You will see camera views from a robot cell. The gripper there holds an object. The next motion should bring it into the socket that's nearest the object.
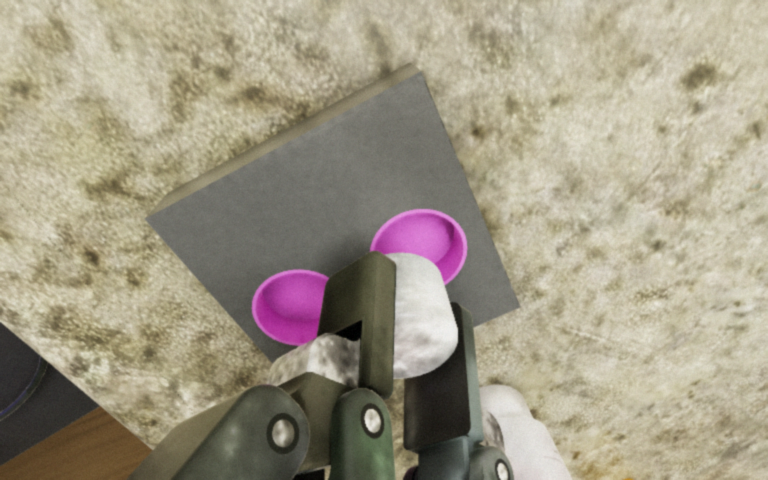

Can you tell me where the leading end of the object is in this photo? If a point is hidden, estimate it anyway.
[395, 289]
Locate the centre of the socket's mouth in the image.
[418, 253]
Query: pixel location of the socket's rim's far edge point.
[427, 289]
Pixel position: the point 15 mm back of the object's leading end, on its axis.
[402, 329]
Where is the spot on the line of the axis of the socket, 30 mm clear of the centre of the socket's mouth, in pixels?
[436, 308]
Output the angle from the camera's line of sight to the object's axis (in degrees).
46 degrees
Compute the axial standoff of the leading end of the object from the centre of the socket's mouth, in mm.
20.0 mm
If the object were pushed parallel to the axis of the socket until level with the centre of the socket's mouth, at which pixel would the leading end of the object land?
[388, 254]
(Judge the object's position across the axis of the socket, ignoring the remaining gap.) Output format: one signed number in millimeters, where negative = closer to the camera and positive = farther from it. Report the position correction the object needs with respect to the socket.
2.7
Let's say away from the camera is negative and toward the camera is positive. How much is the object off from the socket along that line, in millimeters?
+2.7 mm
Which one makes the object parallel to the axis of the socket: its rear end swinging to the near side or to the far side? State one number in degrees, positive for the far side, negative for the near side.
-11
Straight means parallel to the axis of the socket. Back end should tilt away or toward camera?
toward
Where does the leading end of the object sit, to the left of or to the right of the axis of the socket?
Left
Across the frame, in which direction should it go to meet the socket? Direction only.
right
